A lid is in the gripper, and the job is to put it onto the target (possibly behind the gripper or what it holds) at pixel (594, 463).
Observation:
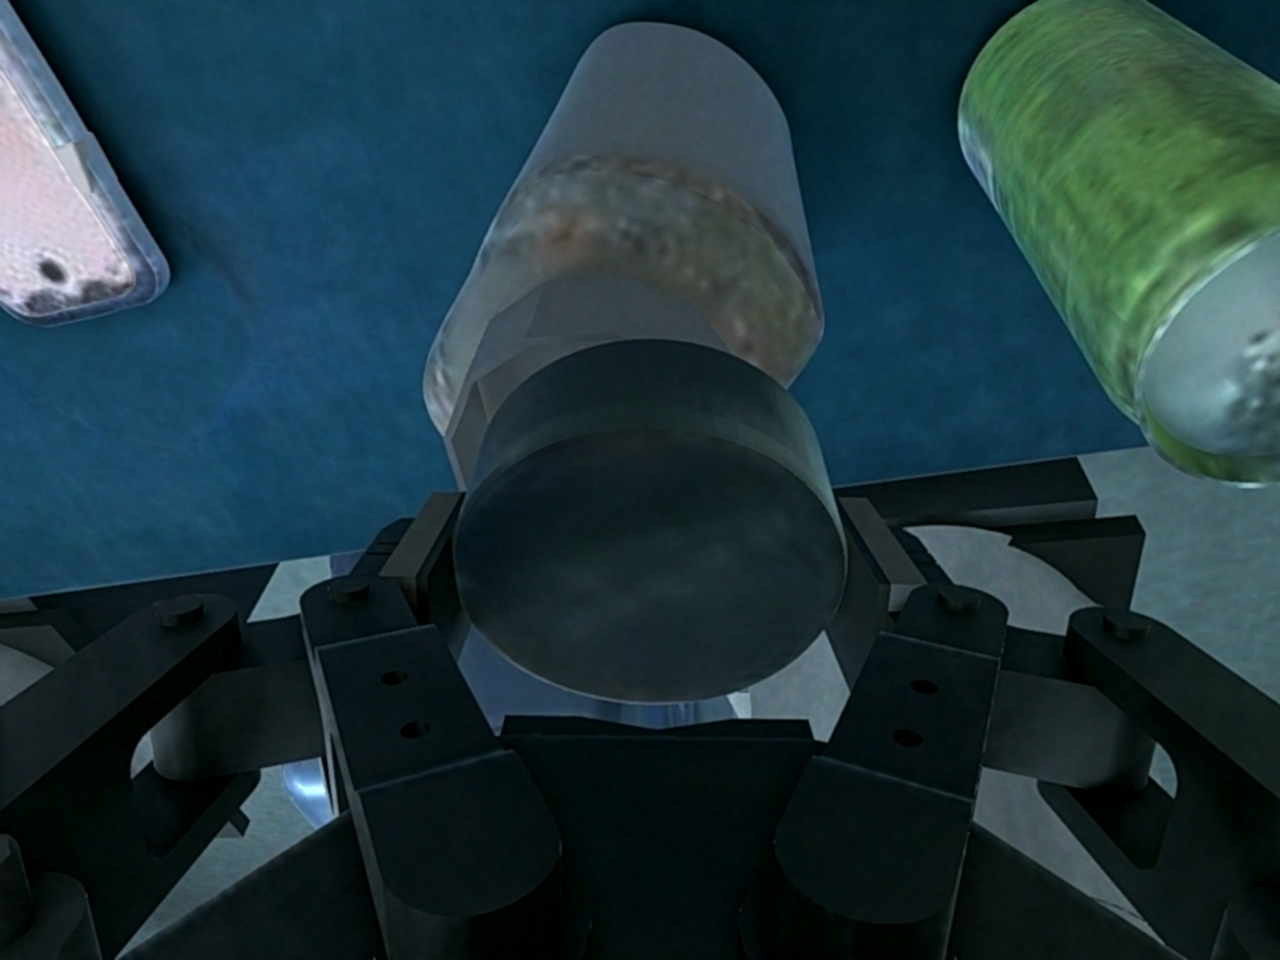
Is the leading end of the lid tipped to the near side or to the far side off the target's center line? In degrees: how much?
1.1 degrees to the far side
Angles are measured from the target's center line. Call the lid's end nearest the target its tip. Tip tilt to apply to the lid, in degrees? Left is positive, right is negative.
-3.7°
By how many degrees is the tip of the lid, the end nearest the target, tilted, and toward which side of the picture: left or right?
3.7° to the left
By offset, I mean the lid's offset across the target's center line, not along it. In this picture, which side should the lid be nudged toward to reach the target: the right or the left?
It should be nudged toward the left.
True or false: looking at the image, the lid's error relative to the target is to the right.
True
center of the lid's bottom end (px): (650,488)
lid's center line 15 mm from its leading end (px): (650,546)
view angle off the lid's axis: 39.4 degrees
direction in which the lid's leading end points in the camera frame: [0.01, -0.63, 0.78]
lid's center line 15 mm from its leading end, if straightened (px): (644,547)
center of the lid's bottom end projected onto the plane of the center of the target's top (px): (652,467)
